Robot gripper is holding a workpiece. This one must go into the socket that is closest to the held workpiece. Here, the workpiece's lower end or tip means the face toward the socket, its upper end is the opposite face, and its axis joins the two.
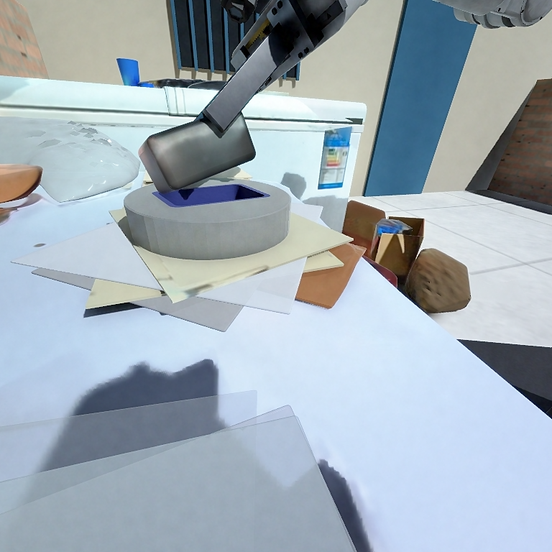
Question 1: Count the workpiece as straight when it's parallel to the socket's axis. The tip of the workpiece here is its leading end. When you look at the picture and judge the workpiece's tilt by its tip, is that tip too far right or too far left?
The tip is too far right.
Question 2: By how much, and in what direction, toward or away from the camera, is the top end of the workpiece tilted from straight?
10° away from the camera
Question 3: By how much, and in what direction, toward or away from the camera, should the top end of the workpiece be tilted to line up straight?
10° toward the camera
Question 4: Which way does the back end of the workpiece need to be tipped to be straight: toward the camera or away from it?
The back end needs to be tipped toward the camera.
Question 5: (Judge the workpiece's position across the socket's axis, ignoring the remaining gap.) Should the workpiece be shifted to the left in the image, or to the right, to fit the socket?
It should be shifted to the right.
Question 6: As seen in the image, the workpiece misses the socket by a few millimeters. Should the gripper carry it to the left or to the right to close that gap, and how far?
To the right, 2.0 mm
